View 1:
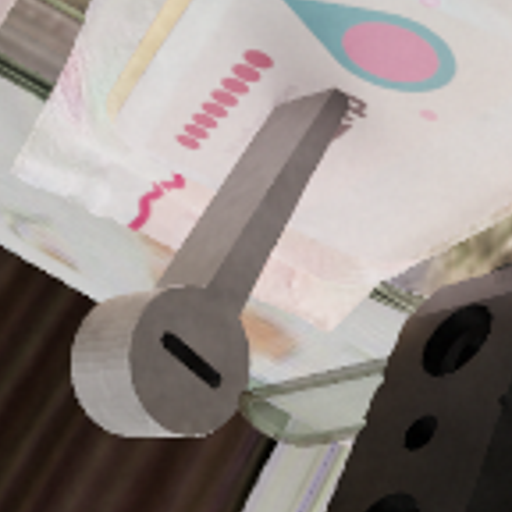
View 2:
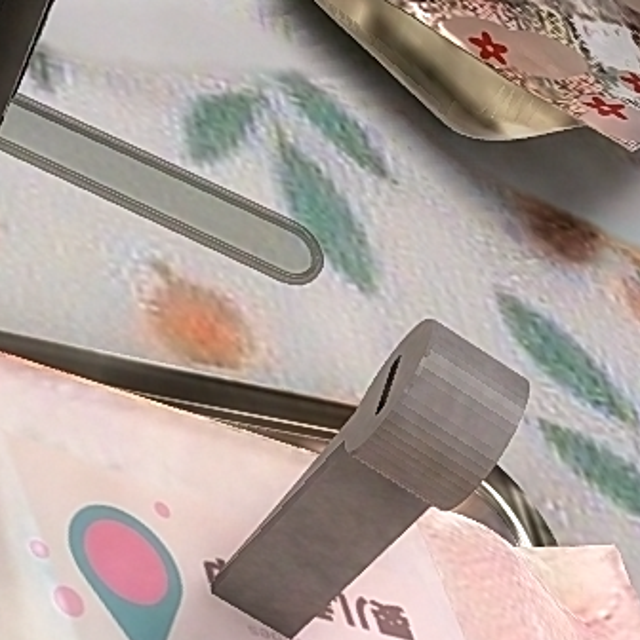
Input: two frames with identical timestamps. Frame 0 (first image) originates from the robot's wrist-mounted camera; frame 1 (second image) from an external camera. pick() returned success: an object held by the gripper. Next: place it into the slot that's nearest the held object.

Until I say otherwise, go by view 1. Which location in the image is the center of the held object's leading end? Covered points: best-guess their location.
(254, 423)
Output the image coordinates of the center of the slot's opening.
(192, 360)
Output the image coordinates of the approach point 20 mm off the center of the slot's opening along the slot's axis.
(290, 354)
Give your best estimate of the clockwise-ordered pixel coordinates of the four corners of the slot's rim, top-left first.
(167, 328), (224, 377), (216, 392), (158, 343)
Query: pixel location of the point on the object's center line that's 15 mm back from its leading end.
(334, 405)
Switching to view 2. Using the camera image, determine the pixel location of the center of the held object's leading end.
(322, 267)
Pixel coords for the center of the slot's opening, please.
(388, 384)
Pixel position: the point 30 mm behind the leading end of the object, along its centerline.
(99, 166)
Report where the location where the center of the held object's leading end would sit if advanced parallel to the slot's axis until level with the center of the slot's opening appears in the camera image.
(426, 334)
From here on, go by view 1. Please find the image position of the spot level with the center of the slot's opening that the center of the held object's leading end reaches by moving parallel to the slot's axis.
(179, 422)
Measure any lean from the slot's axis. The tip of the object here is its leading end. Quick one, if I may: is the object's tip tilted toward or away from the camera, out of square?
Away
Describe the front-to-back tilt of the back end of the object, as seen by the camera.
Leaning toward the camera
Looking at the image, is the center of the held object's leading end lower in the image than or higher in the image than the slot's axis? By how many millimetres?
Lower, 8.2 mm
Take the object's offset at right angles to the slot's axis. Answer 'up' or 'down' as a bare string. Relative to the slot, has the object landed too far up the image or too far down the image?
down
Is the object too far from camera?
No
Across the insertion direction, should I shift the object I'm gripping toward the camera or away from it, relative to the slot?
I should shift it away from the camera.
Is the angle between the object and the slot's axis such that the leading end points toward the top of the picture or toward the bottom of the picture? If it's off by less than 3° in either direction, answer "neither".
Down
